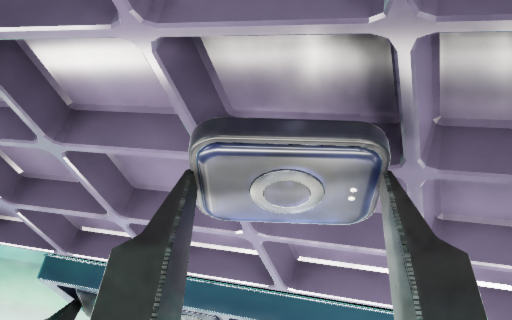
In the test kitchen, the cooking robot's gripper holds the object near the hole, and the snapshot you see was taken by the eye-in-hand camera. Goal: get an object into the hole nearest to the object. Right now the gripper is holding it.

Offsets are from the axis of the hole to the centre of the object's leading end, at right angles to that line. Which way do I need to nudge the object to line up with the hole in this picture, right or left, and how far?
Left, 6 mm
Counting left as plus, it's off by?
-6 mm
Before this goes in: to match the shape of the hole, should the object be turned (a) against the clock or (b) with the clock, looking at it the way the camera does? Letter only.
a
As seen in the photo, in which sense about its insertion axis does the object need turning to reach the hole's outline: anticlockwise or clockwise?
anticlockwise
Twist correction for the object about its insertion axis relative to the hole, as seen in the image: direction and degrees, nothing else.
counterclockwise 15°
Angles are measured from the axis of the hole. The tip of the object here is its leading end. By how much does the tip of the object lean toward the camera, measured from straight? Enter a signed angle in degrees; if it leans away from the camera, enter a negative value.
-7°
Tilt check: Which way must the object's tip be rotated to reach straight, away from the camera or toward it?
The tip must be rotated 7° toward the camera.
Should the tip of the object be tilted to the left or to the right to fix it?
The tip should be tilted to the right.
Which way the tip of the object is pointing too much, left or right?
It points too much to the left.
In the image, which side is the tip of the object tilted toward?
Left
